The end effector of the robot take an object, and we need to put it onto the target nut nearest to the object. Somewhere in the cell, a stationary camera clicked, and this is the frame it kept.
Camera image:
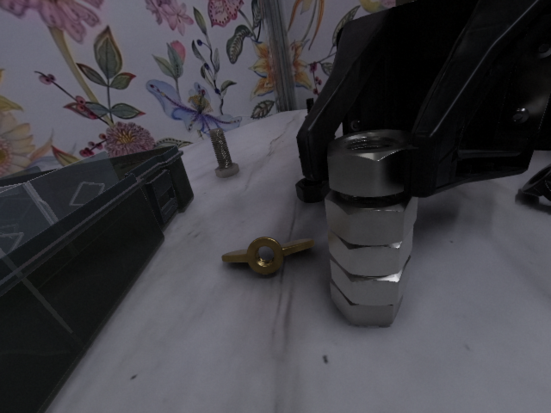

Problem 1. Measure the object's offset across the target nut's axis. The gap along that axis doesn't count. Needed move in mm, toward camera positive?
1.6 mm
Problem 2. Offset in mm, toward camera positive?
-1.6 mm
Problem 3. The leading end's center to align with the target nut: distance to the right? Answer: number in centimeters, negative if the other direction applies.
-0.03
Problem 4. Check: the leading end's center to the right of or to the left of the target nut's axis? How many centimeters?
Right, 0.03 cm
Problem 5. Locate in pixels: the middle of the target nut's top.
(369, 190)
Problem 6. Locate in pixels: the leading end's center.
(370, 180)
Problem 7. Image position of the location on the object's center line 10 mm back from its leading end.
(370, 147)
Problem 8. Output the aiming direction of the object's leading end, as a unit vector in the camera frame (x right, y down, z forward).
[0.17, 0.87, 0.46]
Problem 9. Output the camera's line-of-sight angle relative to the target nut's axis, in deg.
64°
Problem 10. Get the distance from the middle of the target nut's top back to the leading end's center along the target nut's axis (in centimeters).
0.27 cm
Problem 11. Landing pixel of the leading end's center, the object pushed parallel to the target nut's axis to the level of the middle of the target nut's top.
(370, 188)
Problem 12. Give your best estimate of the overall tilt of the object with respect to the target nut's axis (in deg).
1°
